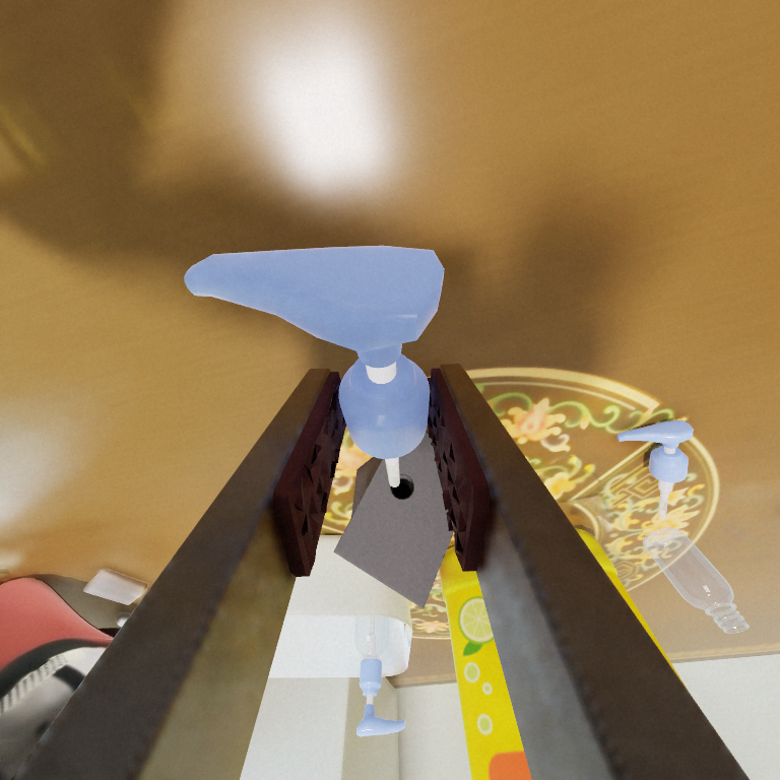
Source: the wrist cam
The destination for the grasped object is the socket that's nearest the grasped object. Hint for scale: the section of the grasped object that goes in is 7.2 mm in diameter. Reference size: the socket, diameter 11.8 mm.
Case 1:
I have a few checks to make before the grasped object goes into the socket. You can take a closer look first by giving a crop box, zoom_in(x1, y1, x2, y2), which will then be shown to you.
zoom_in(330, 430, 440, 540)
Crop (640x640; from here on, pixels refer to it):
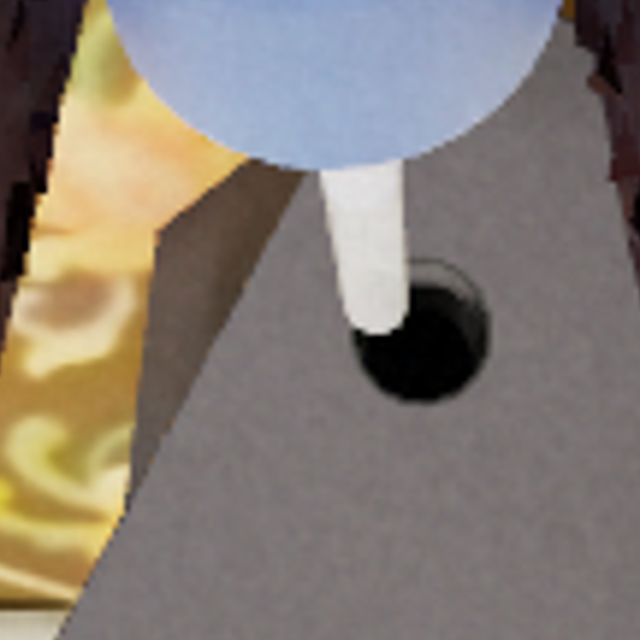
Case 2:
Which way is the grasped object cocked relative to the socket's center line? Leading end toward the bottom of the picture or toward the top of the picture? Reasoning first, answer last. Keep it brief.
Leading end at [376, 301]
50 mm back along its center line: [343, 18]
If it were straight, that would be at [356, 176]
The difference has a component of 160.6 px toward the top of the picture
At about 20.83 px/mm, that's 160.6 / 20.83 = 7.7 mm
Its tail end leans asin(7.7 / 50) = 9° that way, so its leading end points toward the bottom of the picture
Answer: down
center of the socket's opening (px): [420, 330]
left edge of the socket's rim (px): [353, 330]
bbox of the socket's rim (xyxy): [354, 262, 486, 400]
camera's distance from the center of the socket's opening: 15.7 cm
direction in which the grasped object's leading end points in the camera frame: [0.04, 0.54, 0.84]
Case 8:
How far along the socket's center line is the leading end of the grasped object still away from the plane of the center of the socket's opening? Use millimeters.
Unclear from nearly end-on: probably 20 to 37 mm. A side view would settle it.
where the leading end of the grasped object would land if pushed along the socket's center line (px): [381, 337]
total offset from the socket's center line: 3.5 mm
